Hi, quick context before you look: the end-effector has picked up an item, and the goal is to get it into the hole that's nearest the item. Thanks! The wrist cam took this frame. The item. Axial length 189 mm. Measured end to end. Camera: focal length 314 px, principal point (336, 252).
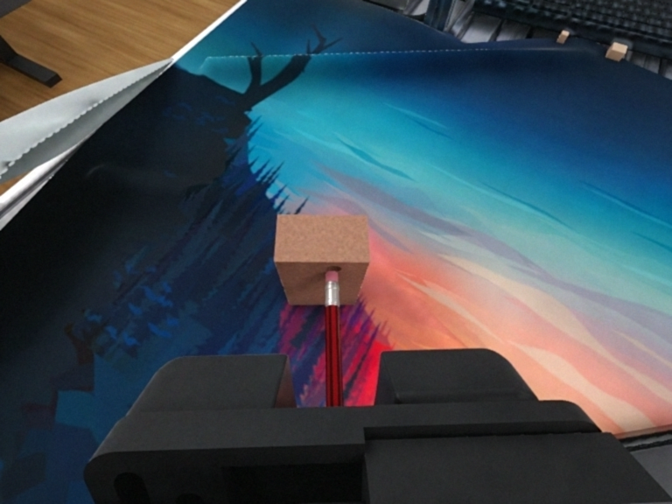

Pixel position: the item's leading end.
(331, 273)

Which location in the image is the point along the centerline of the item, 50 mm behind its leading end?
(333, 358)

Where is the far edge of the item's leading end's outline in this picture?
(331, 275)

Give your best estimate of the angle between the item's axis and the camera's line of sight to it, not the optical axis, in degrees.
61.9 degrees

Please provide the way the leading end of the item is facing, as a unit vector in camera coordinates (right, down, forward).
[-0.03, -0.85, 0.53]

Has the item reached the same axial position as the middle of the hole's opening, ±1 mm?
Yes

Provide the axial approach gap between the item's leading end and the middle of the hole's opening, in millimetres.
0.7 mm

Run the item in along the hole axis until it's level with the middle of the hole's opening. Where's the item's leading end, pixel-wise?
(331, 271)

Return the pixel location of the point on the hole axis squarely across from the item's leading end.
(333, 270)

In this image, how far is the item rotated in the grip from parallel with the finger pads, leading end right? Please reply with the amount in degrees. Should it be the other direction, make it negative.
0.0

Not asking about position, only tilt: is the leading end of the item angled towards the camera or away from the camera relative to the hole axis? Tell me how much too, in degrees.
Away, 7.0 degrees

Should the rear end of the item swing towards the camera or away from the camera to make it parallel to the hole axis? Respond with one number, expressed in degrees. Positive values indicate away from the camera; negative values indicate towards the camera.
+7.0

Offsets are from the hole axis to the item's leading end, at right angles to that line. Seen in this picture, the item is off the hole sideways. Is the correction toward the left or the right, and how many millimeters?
Toward the right, 1.3 mm

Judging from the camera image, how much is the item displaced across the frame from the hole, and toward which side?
1.3 mm toward the left

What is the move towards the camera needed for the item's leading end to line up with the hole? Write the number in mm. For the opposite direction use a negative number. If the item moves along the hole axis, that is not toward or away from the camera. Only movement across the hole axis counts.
+4.8

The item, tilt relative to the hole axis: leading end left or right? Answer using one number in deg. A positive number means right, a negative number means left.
-0.8
